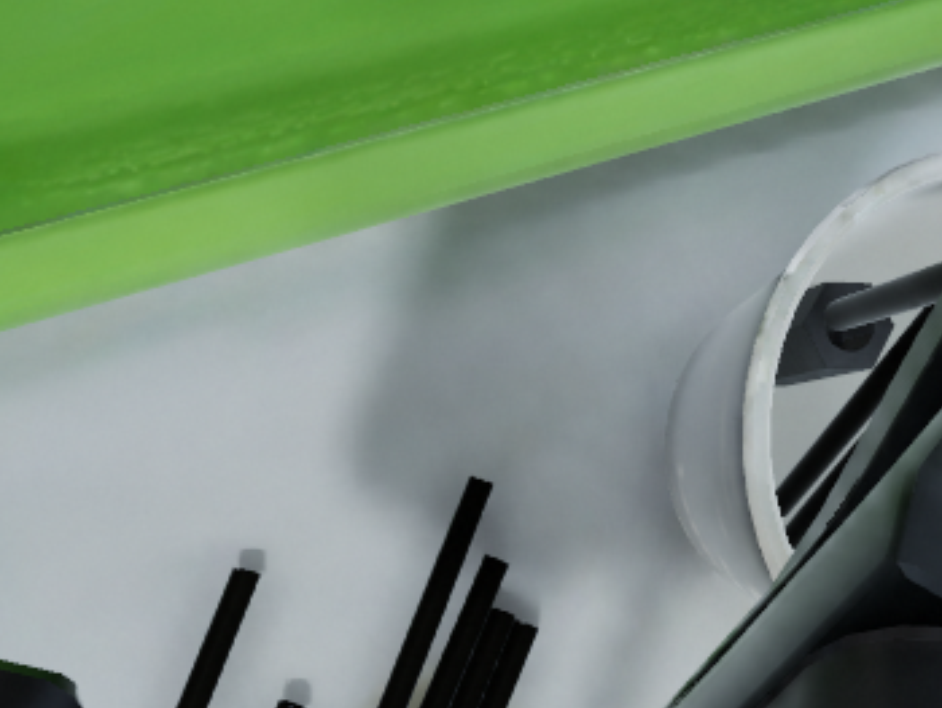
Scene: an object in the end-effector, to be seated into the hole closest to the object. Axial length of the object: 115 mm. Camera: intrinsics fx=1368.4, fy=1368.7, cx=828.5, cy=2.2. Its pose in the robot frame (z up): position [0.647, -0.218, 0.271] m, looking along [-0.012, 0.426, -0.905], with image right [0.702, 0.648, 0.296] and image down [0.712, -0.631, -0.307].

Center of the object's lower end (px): (838, 315)
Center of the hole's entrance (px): (849, 324)
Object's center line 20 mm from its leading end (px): (884, 300)
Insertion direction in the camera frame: [-0.30, 0.31, 0.90]
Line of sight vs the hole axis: 19°
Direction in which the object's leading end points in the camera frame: [-0.29, 0.30, 0.91]
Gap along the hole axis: 2 mm
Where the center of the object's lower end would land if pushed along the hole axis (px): (834, 317)
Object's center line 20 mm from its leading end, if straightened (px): (885, 299)

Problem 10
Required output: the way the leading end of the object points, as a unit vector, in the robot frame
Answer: [0.00, 0.01, -1.00]

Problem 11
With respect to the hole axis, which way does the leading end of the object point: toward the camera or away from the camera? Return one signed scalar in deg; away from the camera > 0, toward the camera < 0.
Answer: 0

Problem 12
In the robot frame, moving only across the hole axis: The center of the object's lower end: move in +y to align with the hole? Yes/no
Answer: Yes

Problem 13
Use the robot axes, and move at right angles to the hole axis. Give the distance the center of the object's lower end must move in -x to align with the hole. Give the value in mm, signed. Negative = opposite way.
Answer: -2

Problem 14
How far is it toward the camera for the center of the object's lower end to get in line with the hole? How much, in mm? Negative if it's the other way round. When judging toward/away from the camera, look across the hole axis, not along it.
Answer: -2

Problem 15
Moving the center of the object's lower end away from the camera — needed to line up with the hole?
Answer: Yes
